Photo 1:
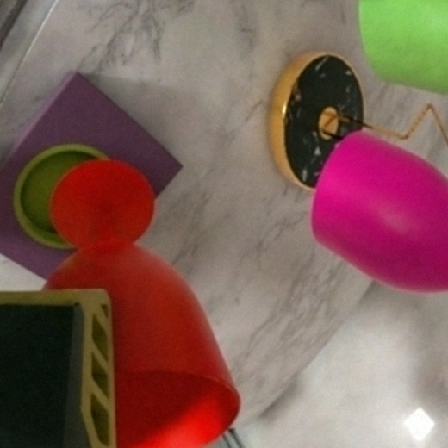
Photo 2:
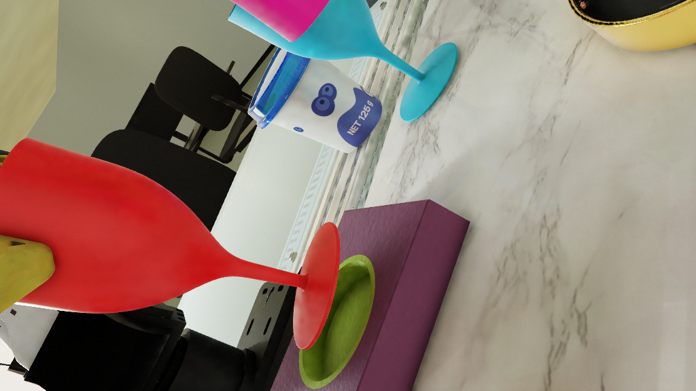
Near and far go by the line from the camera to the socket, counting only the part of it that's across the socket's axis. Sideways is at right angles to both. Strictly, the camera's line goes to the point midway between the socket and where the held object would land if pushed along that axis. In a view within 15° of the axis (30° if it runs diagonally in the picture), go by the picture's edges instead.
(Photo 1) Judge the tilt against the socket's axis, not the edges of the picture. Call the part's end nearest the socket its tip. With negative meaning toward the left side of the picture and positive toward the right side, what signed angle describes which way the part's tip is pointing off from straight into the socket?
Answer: +12.2°
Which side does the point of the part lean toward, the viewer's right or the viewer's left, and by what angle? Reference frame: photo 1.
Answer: The viewer's right, 12.2°
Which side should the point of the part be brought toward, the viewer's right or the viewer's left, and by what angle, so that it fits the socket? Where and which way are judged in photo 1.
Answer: The viewer's left, 12.2°
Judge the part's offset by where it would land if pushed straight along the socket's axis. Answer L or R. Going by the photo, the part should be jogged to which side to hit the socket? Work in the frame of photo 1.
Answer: L
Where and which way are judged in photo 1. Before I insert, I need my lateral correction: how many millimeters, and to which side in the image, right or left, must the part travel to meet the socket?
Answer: 18 mm, left
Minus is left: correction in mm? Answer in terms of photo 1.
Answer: -18 mm
